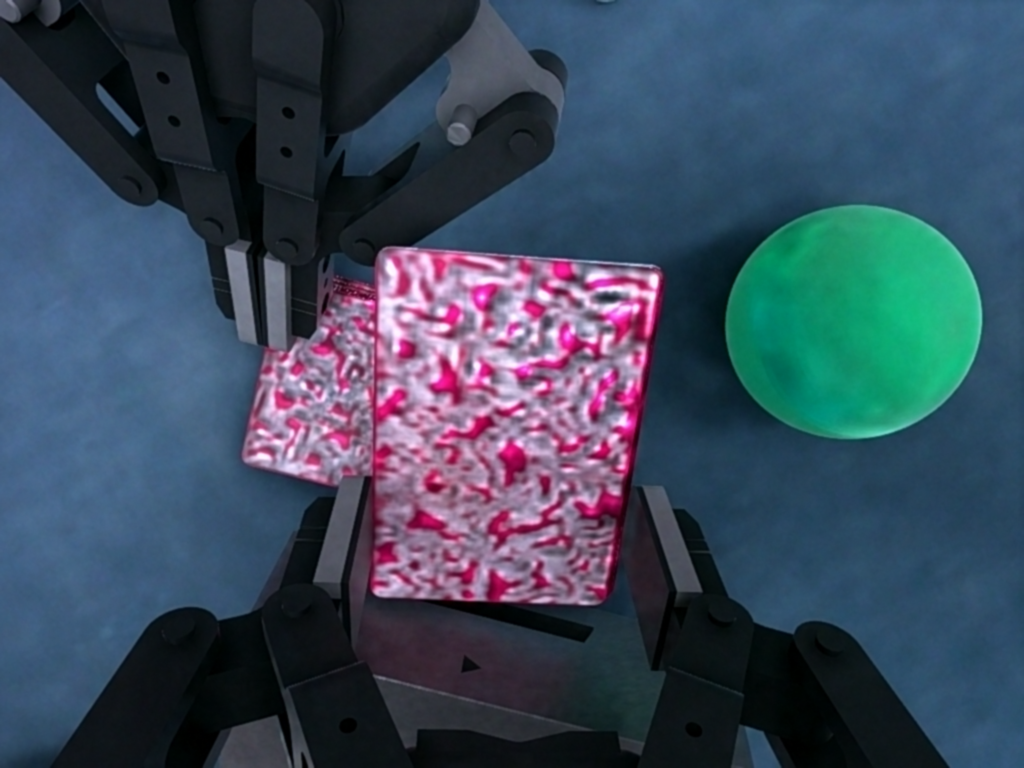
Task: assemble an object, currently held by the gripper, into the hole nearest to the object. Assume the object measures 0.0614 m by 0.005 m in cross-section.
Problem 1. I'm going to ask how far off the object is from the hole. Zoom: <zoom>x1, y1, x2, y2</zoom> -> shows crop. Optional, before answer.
<zoom>280, 100, 890, 710</zoom>
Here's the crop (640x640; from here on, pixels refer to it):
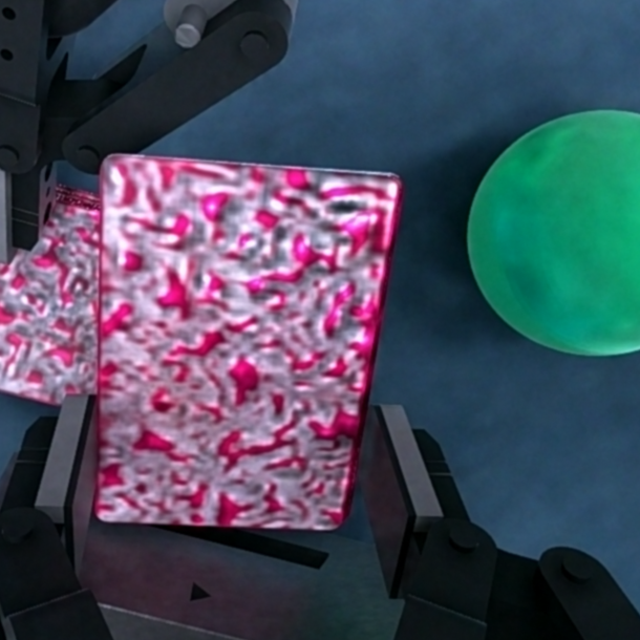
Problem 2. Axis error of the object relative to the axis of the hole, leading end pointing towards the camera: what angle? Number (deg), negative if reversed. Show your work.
If it were straight, the object would be seen about 46° from end-on
It's seen about 50° from end-on
Its tail end leans 50 - 46 = 4° farther from the camera, so its leading end points closer to the camera
=> 4
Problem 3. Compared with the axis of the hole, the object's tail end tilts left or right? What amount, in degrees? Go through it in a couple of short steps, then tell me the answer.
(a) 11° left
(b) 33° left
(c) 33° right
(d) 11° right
Leading end at (225, 524)
50 mm back along its center line: (241, 339)
If it were straight, that would be at (284, 357)
The difference has a component of 46.2 px left
At about 4.68 px/mm, that's 46.2 / 4.68 = 9.9 mm
Its tail end leans asin(9.9 / 50) = 11° that way, so its leading end points right
=> a
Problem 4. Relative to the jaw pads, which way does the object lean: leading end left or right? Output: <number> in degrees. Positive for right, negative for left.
-1
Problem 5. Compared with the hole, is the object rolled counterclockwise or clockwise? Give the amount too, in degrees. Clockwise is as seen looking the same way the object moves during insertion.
6° counterclockwise
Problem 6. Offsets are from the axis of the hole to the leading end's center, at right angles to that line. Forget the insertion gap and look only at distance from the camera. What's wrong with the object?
Too close to the camera.
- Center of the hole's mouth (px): (208, 531)
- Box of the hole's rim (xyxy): [81, 495, 329, 566]
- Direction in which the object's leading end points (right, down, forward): [-0.08, 0.91, 0.40]
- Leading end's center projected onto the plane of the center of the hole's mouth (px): (219, 540)
